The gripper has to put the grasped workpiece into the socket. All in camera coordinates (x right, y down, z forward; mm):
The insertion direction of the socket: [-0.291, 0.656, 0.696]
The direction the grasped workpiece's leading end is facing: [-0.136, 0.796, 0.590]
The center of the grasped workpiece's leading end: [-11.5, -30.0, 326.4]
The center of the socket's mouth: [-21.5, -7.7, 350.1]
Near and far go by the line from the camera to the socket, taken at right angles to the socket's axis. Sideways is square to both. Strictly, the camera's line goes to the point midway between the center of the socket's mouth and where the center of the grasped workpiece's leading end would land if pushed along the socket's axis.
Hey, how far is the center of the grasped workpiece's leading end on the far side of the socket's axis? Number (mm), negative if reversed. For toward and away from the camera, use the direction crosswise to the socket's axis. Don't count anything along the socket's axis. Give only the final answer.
0

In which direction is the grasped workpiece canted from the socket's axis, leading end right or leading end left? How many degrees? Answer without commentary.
11° right

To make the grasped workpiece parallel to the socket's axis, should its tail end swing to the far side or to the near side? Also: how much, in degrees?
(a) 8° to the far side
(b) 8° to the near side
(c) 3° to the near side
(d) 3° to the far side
b
